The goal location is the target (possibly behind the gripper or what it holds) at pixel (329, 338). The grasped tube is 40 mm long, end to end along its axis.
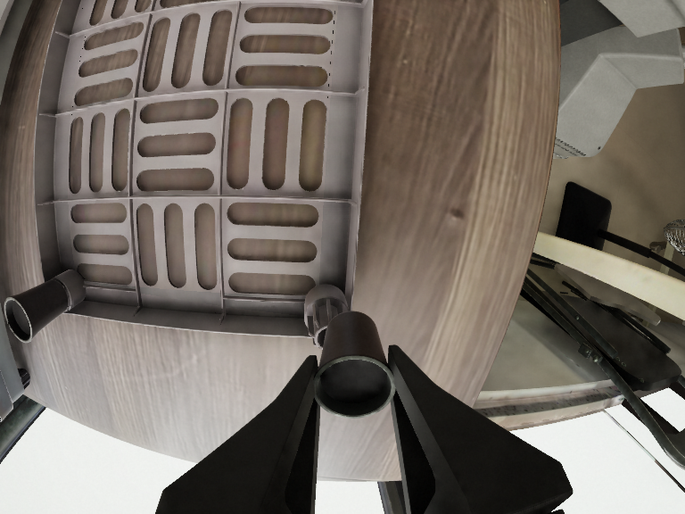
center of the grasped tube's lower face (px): [351, 332]
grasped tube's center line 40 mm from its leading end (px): [354, 390]
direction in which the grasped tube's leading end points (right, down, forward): [0.00, -0.26, 0.97]
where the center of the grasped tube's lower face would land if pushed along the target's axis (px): [350, 328]

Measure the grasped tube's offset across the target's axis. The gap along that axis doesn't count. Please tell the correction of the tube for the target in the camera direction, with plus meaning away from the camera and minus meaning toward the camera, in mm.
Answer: +3.1 mm

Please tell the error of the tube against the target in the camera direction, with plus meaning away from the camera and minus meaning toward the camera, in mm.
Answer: -3.1 mm

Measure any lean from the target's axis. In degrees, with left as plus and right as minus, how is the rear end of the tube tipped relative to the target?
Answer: +6°
